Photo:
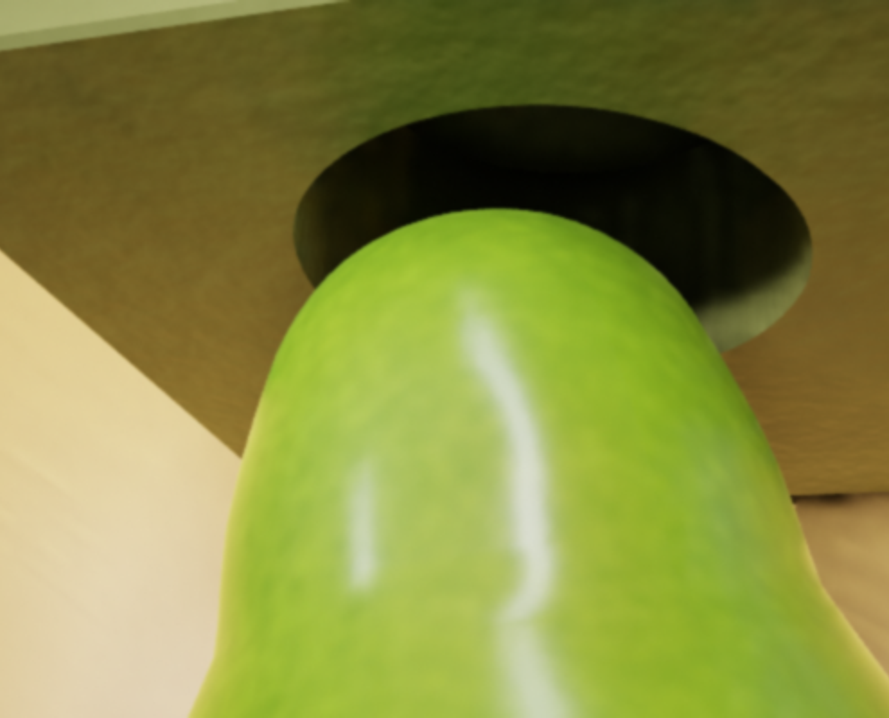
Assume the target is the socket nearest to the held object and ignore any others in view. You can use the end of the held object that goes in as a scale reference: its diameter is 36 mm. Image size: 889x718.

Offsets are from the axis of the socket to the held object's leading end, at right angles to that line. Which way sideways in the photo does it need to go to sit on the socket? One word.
right
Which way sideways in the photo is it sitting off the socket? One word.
left
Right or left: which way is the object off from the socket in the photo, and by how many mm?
Left, 6.0 mm
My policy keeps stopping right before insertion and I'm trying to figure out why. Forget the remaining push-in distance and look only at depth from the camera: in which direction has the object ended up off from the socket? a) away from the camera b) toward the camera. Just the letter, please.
b
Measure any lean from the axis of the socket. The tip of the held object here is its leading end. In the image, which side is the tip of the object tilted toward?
Left
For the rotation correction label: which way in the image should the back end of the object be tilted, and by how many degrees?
Left, 11°
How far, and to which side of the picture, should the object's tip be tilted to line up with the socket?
11° to the right
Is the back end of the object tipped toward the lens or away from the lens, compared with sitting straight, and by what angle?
Away from the lens, 8°
